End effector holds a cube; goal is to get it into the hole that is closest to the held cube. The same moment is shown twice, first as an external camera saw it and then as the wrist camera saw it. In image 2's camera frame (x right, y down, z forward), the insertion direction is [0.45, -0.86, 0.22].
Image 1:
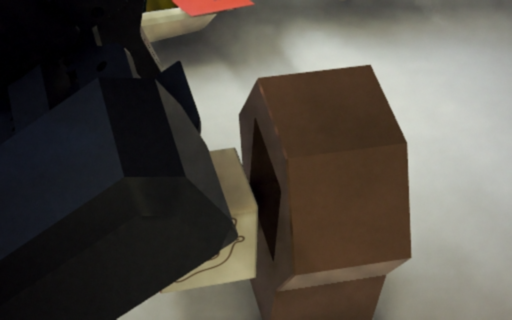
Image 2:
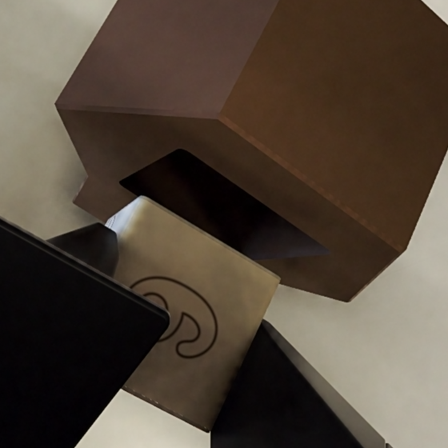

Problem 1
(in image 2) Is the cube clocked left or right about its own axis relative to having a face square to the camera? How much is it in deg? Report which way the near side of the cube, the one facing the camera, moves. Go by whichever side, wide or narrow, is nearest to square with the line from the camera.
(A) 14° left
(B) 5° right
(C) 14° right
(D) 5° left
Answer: C

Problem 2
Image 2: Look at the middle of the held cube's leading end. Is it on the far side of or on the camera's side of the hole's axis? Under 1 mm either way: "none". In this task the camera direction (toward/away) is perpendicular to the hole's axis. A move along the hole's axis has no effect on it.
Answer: far side

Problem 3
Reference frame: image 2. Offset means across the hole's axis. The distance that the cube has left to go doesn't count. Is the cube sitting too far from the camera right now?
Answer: Yes

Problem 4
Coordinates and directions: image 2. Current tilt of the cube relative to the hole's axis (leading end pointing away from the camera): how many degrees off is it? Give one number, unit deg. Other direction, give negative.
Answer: -1

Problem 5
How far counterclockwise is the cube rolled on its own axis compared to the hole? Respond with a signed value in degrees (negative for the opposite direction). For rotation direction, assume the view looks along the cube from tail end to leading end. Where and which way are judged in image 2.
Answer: 6
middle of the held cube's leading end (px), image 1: [245, 212]
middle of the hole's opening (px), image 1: [264, 189]
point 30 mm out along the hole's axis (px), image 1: [168, 202]
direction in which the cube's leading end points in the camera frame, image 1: [0.97, -0.14, 0.21]
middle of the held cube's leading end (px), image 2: [187, 246]
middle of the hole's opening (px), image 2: [215, 214]
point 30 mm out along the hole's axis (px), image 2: [141, 359]
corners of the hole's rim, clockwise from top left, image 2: [116, 182], [181, 146], [335, 253], [238, 261]
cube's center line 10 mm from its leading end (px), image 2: [164, 290]
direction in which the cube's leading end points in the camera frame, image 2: [0.45, -0.87, 0.20]
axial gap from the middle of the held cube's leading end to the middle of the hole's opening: 5.7 mm
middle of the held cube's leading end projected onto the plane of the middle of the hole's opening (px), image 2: [199, 221]
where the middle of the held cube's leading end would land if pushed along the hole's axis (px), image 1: [263, 209]
